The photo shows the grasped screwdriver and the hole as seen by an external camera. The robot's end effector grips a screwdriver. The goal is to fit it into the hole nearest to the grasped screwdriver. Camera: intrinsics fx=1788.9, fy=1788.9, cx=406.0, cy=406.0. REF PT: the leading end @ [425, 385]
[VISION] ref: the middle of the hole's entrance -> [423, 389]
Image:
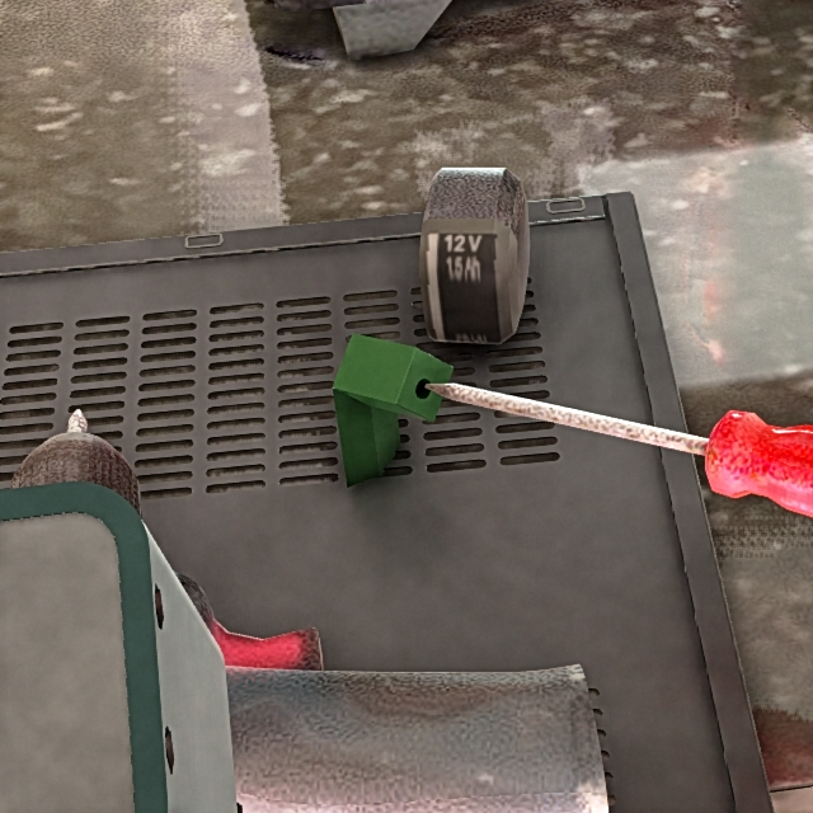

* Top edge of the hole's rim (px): [426, 378]
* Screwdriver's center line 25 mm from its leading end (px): [502, 402]
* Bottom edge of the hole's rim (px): [420, 399]
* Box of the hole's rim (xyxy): [415, 378, 431, 399]
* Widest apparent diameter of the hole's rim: 22 px
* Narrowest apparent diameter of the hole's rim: 15 px
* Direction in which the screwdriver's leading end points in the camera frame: [-0.89, -0.20, 0.42]
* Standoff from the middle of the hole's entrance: 2.0 mm
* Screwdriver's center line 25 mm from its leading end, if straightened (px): [487, 400]
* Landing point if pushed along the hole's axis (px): [421, 384]

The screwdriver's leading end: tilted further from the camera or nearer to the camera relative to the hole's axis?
Nearer

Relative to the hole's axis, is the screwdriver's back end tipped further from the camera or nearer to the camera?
Further

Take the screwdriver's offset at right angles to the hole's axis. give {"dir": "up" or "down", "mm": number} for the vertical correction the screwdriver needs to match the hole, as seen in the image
{"dir": "down", "mm": 1.1}

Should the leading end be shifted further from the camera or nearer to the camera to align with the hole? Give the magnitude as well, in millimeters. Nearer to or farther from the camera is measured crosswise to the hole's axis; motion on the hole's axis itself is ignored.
1.5 mm further

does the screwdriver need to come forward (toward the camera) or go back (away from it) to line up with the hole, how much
back, 1.5 mm
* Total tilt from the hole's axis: 19°
